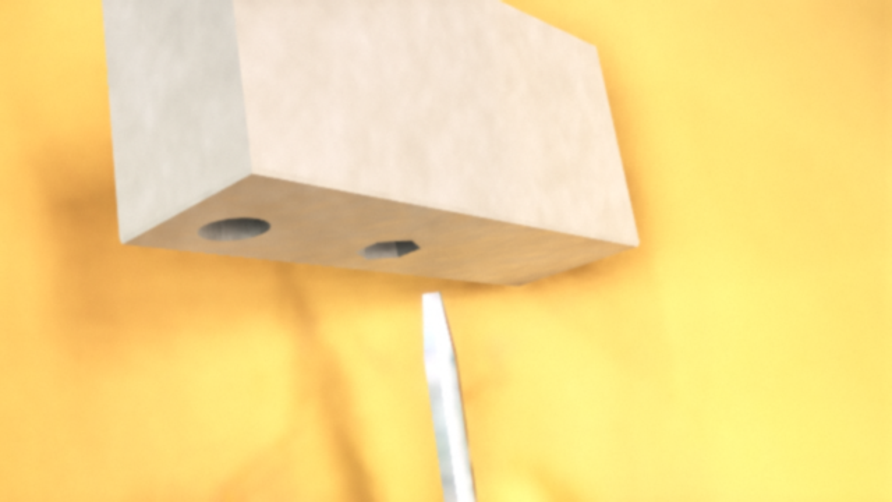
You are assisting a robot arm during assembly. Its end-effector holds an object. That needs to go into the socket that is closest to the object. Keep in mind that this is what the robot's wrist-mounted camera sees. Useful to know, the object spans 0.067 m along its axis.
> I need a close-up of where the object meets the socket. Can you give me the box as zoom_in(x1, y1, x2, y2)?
zoom_in(240, 130, 610, 500)
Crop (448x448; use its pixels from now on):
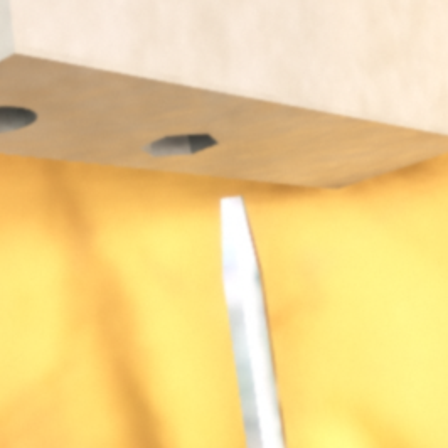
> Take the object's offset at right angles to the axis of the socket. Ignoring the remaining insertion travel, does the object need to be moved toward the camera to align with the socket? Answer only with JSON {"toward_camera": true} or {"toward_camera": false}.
{"toward_camera": true}
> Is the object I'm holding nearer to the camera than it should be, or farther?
It's farther than it should be.
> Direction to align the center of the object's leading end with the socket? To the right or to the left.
Left
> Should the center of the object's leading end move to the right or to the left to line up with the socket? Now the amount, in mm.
Left, 4.5 mm
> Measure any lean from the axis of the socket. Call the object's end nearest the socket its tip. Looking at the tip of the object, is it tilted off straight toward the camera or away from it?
Toward
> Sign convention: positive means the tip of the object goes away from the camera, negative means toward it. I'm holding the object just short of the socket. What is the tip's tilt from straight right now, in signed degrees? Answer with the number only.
-12
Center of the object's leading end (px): [231, 197]
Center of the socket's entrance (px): [179, 145]
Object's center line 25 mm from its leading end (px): [266, 438]
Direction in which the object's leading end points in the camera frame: [-0.14, -0.99, 0.05]
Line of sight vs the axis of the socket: 75°
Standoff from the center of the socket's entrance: 5.8 mm
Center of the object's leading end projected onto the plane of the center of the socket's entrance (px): [223, 144]
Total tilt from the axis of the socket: 12°
